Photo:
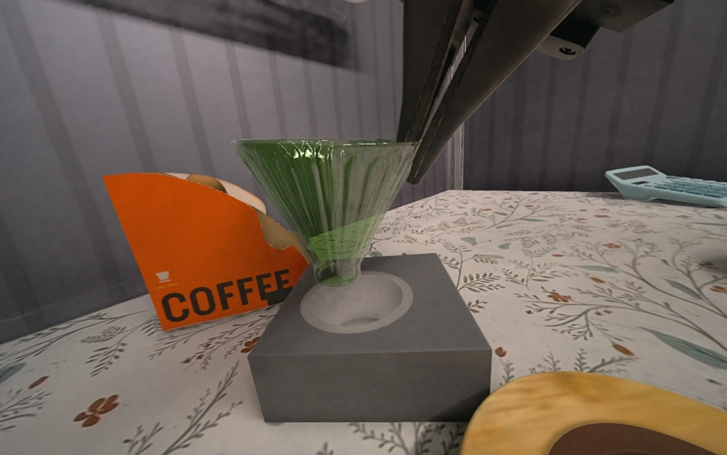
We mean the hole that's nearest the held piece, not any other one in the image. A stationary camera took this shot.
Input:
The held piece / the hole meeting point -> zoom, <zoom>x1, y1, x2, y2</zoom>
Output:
<zoom>250, 125, 580, 455</zoom>
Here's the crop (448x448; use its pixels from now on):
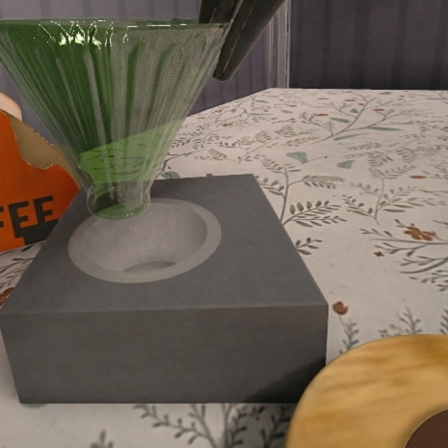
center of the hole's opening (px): (144, 231)
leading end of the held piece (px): (119, 202)
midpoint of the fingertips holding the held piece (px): (210, 65)
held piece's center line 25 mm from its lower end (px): (117, 154)
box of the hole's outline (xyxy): [81, 202, 207, 272]
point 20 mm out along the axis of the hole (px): (139, 186)
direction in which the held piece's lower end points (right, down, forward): [0.00, 0.93, 0.36]
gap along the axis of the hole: 3 mm
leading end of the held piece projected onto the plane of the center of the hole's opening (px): (119, 209)
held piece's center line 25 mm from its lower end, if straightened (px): (112, 152)
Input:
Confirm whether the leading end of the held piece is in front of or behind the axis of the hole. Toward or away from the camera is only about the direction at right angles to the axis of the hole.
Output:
behind
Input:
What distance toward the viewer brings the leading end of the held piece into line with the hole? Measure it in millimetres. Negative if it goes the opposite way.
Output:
+23
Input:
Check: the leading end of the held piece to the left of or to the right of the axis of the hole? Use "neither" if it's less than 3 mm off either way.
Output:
left
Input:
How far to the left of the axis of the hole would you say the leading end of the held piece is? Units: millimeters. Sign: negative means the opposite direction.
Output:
+10
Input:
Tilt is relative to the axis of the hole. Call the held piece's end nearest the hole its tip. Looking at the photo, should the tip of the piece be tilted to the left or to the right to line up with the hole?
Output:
To the right.
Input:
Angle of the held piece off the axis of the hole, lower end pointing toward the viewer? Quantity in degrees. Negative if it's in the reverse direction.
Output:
-6
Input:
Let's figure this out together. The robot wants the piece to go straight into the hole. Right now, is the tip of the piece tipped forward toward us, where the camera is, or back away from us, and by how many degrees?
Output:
Back away from us, 6 degrees.
